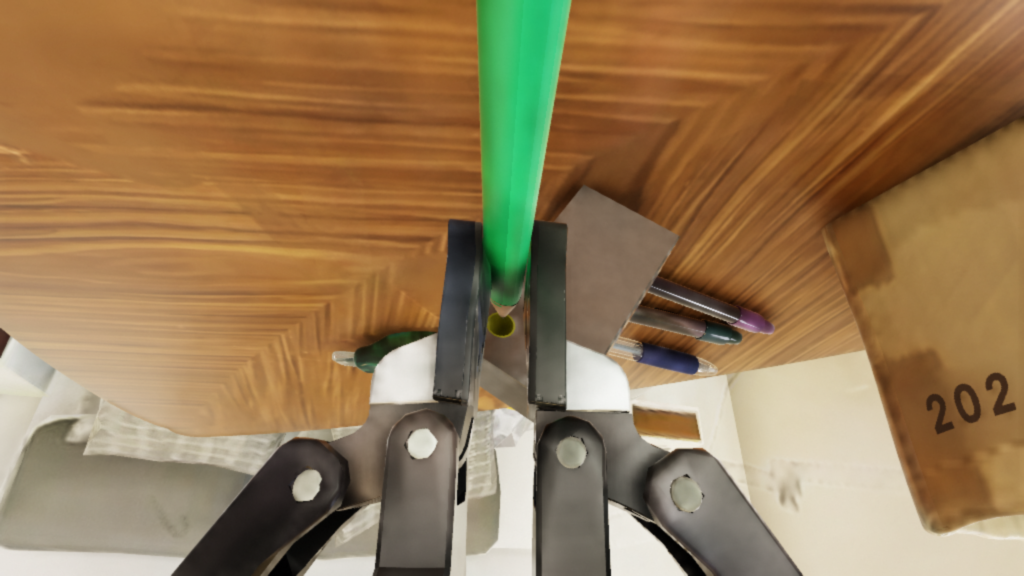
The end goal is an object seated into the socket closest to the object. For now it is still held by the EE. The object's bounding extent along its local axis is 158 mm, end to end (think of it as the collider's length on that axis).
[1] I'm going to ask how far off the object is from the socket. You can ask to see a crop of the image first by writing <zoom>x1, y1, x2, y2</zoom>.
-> <zoom>440, 240, 560, 360</zoom>
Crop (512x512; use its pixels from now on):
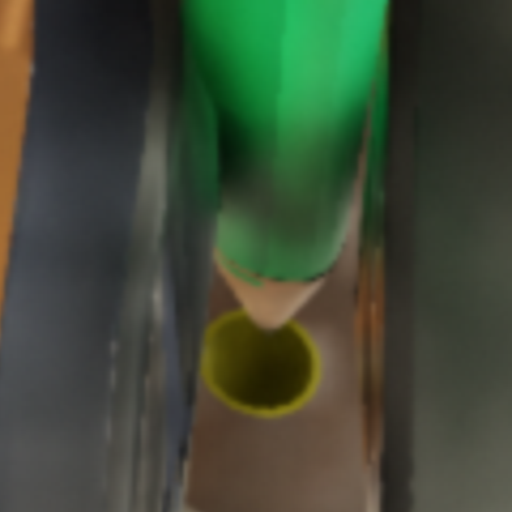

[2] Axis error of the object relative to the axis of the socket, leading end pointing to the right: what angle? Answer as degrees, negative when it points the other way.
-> 1

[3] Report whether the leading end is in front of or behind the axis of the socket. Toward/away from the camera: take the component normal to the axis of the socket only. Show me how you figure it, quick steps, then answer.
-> Leading end at x=267, y=333, socket at x=259, y=361
Gap along the axis ≈ 2.1 mm
Pushed straight in, it lands at x=265, y=347
Its miss has a component of 14.4 px away from the viewer
Scale that way ≈ 13.08 px/mm
Offset = 14.4 / 13.08 = 1.1 mm
Answer: behind

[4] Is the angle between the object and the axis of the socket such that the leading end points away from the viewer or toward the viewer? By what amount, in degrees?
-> away, 11°

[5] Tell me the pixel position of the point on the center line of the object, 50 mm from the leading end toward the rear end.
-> x=288, y=34

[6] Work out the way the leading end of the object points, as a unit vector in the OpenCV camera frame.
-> [-0.04, 0.34, 0.94]

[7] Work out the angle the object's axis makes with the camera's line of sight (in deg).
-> 16°

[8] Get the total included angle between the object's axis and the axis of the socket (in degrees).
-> 11°
